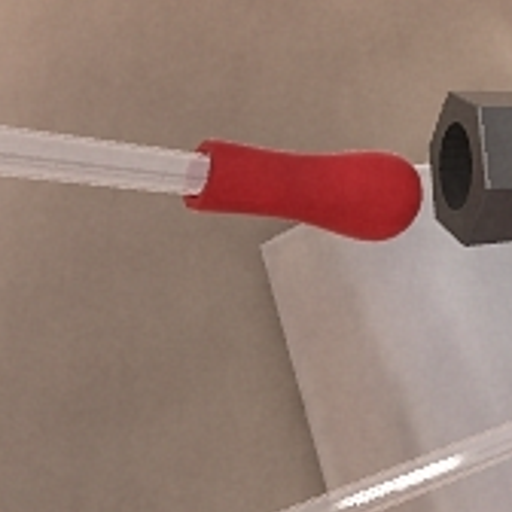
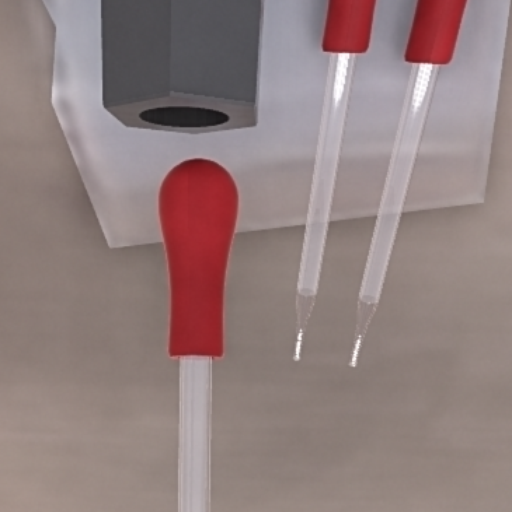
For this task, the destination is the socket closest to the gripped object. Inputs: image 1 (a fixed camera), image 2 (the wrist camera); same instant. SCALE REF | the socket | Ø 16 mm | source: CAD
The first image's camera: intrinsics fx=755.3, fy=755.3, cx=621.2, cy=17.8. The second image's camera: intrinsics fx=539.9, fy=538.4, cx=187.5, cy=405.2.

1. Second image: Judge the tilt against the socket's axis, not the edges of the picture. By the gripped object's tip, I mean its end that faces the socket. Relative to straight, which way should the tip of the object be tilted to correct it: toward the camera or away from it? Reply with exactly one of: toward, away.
toward
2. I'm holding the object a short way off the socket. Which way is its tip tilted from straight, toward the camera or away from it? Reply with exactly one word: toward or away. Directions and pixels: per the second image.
away
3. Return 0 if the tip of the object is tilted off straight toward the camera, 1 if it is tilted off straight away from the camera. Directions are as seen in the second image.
1
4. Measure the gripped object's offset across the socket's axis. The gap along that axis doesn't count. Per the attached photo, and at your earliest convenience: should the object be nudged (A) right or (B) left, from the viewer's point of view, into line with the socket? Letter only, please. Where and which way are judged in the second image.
B
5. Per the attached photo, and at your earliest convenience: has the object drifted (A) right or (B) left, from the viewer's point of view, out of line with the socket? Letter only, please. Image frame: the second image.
A
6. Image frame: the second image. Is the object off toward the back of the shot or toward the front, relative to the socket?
Toward the back
